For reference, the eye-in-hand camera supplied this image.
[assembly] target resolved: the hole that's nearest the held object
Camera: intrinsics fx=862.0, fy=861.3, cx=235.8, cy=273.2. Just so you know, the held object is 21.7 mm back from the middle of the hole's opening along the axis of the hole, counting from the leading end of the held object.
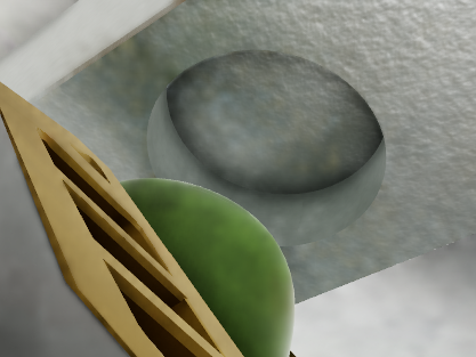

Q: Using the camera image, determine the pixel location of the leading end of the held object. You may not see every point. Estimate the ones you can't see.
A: (178, 252)
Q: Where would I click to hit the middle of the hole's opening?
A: (264, 157)
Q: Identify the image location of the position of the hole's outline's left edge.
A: (147, 125)
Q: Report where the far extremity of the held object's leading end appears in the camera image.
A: (165, 314)
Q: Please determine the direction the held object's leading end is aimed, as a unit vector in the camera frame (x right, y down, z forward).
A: [0.20, -0.77, 0.61]
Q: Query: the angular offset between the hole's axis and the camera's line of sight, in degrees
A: 38°
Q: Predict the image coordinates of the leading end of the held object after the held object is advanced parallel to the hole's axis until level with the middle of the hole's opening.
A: (213, 138)
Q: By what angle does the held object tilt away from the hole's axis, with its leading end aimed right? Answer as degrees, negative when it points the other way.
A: 1
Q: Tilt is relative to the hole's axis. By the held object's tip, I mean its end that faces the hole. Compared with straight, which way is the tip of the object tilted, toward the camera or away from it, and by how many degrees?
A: Toward the camera, 7°
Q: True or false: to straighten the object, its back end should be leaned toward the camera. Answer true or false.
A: true
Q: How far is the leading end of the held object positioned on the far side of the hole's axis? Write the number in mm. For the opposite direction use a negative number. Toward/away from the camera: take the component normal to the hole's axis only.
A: -1
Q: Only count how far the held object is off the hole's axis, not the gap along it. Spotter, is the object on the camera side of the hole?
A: Yes
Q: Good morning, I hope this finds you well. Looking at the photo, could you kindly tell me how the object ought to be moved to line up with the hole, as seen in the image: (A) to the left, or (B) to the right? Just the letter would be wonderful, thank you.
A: B
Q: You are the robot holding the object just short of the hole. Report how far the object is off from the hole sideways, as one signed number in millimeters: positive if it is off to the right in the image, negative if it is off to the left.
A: -7 mm
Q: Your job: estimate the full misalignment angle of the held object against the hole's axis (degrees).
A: 7°
